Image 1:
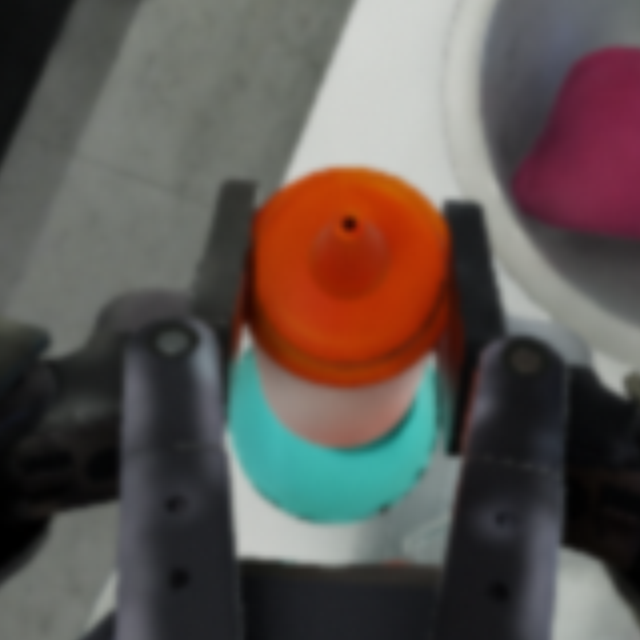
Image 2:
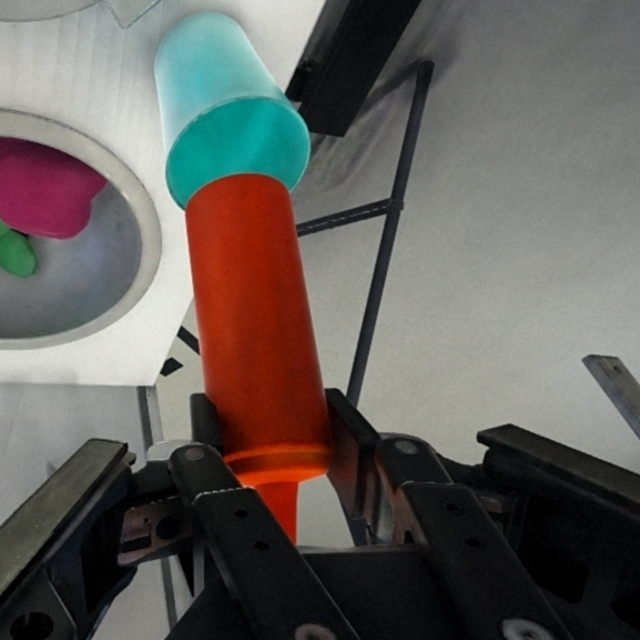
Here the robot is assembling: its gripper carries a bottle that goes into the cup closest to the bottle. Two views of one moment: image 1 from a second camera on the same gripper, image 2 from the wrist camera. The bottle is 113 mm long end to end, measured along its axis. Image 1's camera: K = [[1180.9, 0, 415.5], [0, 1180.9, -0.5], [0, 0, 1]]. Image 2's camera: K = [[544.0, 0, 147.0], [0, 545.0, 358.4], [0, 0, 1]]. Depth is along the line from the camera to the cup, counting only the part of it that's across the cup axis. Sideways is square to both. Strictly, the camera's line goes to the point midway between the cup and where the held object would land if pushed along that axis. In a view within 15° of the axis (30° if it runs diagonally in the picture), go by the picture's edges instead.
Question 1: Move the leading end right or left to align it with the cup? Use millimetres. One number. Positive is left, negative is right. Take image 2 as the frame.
-4.4

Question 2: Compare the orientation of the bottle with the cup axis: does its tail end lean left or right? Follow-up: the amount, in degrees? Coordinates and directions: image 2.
Left, 8 deg

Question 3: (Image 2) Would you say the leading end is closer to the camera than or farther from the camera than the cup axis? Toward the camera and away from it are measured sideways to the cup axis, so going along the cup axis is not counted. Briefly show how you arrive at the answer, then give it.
Leading end at (236,205), cup at (237,166)
Gap along the axis ≈ 6.8 mm
Pushed straight in, it lands at (232,193)
Its miss has a component of 22.4 px farther from the camera
Scale that way ≈ 2.33 px/mm
Offset = 22.4 / 2.33 = 9.6 mm
Answer: Farther

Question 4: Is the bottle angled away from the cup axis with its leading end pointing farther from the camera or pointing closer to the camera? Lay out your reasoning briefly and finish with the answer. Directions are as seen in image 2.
Leading end at (236,205)
50 mm back along its center line: (255,341)
If it were straight, that would be at (273,319)
The difference has a component of 19.3 px farther from the camera
At about 1.92 px/mm, that's 19.3 / 1.92 = 10.1 mm
Its tail end leans asin(10.1 / 50) = 12° that way, so its leading end points closer to the camera
Answer: Closer
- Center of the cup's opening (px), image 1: (334,410)
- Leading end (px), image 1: (340,364)
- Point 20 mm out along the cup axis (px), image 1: (326,420)
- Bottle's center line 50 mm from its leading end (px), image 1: (344,317)
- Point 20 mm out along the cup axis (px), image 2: (251,206)
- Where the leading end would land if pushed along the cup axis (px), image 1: (342,362)

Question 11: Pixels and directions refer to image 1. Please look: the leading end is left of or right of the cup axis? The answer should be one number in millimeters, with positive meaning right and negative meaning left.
1.7

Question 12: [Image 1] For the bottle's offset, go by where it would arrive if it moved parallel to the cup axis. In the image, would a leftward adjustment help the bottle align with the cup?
Yes

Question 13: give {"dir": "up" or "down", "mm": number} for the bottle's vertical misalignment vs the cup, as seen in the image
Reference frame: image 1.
{"dir": "up", "mm": 10.4}

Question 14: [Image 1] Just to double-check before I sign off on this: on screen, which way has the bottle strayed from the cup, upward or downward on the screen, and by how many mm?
Upward, 10.4 mm
